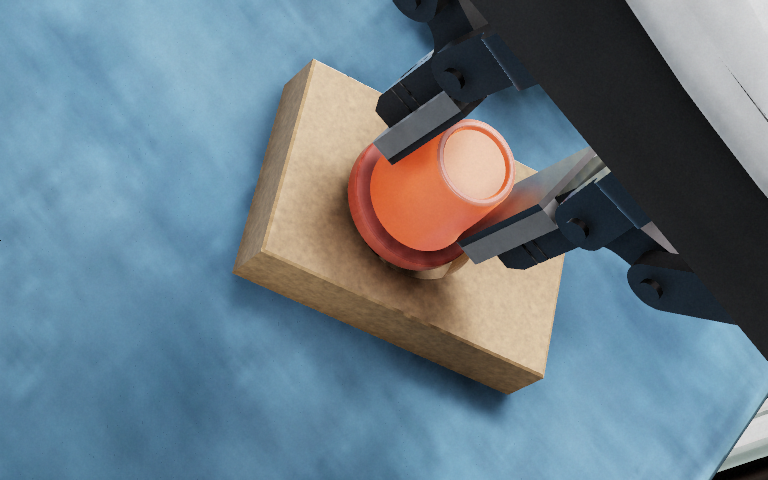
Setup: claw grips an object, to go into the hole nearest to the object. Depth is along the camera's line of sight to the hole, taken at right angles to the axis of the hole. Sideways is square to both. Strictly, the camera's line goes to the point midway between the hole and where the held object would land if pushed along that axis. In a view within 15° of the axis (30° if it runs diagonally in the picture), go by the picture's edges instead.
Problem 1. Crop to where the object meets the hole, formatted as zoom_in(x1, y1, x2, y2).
zoom_in(240, 60, 530, 350)
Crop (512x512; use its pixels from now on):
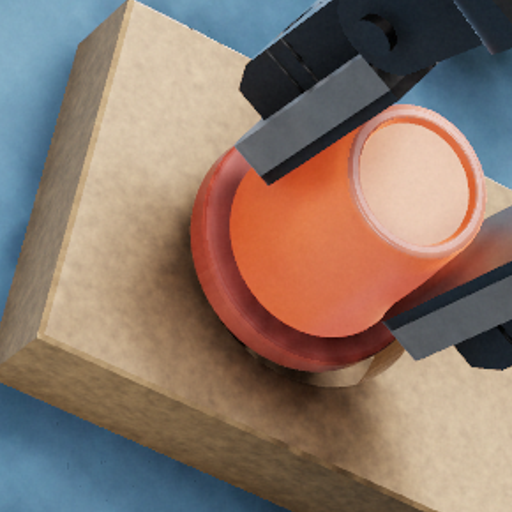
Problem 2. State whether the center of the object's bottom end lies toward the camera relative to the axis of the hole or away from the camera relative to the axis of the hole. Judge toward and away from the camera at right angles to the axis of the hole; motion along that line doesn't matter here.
toward
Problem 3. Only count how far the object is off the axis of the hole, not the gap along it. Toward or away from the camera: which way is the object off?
Toward the camera
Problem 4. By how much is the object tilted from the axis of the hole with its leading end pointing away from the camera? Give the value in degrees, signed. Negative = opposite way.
5
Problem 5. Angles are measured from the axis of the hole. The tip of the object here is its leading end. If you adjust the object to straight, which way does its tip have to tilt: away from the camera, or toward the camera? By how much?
Toward the camera, 5 degrees
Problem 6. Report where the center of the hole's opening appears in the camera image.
(310, 260)
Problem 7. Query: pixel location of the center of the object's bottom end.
(301, 251)
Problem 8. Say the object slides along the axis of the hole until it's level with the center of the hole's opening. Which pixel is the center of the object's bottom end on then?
(287, 260)
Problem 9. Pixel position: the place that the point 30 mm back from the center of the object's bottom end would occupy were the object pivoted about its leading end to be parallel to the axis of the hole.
(423, 166)
